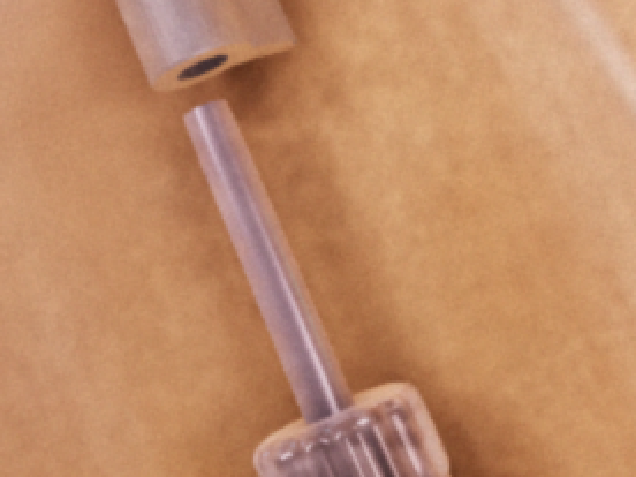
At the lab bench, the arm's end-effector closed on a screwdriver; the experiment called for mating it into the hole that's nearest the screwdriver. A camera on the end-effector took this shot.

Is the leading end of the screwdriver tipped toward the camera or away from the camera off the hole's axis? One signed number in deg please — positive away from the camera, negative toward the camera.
0
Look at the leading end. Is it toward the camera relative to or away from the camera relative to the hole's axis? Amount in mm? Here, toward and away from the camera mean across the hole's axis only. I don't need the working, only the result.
0 mm
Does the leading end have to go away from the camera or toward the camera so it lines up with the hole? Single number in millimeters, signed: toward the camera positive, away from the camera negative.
0
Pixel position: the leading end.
[204, 109]
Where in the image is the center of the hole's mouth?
[202, 67]
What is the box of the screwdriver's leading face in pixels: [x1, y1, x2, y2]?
[182, 98, 226, 119]
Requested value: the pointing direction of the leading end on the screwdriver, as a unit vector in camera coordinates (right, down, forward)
[-0.40, -0.88, 0.25]
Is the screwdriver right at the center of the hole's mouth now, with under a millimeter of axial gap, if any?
No
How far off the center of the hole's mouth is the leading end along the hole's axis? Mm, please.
7 mm
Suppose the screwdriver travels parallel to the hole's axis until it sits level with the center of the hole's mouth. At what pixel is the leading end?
[189, 73]
